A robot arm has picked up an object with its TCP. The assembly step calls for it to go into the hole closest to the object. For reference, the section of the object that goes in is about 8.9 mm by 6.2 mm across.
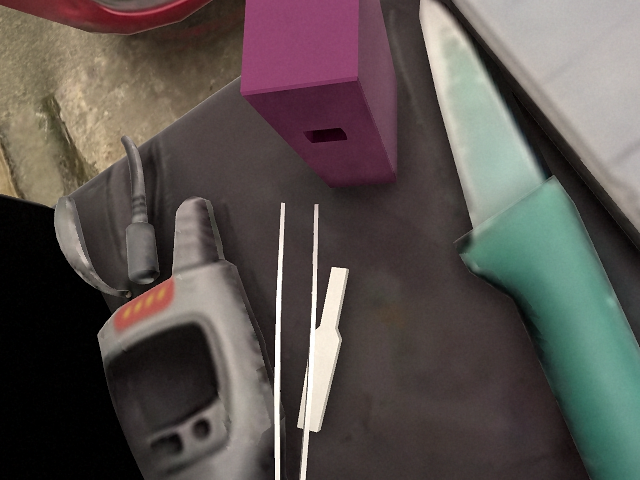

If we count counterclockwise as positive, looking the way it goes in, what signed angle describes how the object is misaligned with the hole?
-20°

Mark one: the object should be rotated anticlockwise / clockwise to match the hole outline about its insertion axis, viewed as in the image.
anticlockwise

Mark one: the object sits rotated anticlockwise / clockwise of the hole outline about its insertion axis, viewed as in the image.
clockwise

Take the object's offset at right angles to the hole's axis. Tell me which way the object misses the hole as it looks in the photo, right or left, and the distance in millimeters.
Left, 6 millimeters

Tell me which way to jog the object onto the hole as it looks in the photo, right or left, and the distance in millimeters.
Right, 6 millimeters

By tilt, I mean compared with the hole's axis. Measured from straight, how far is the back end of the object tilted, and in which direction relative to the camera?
14°, toward the camera
